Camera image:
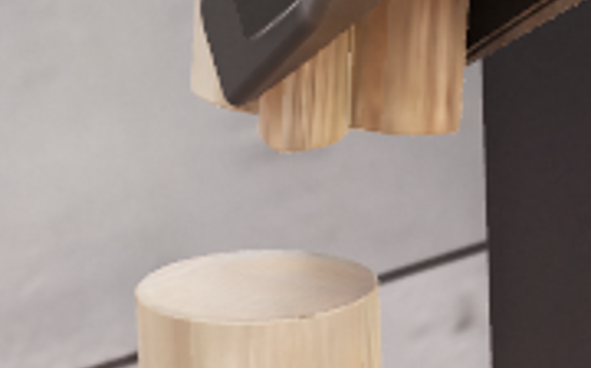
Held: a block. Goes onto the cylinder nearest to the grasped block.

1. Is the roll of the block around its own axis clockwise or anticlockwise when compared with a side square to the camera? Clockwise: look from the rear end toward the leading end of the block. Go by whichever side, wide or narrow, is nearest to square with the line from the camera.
anticlockwise
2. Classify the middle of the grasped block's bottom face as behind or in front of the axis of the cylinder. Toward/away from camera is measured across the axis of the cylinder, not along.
behind
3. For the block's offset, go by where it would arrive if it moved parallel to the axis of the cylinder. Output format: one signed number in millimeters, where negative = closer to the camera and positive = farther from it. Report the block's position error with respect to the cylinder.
3.6
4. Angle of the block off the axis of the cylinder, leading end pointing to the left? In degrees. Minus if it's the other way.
5
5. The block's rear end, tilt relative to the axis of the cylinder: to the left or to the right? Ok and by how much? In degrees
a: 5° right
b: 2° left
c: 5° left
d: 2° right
a
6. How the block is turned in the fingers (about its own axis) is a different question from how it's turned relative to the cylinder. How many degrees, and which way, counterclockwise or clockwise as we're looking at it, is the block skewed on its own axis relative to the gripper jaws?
5 degrees clockwise
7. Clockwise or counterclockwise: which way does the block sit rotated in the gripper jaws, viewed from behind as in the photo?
Clockwise
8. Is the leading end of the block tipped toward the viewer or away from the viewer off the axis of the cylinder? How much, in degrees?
away, 3°
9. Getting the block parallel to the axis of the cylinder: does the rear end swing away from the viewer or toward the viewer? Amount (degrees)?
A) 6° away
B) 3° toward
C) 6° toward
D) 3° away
D
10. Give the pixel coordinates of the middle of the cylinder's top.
[257, 284]
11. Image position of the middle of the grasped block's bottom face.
[324, 112]
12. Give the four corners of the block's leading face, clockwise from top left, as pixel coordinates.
[181, 92], [368, 70], [469, 133], [279, 156]
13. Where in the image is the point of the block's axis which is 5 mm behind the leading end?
[326, 71]
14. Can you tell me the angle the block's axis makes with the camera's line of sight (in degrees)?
72°
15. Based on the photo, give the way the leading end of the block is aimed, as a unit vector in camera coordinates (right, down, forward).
[-0.05, 0.93, 0.37]
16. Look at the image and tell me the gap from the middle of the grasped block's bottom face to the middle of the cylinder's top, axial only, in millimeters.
19.3 mm
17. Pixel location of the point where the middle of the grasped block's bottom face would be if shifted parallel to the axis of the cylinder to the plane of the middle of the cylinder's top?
[331, 272]
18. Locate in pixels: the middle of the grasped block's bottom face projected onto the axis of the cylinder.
[249, 124]
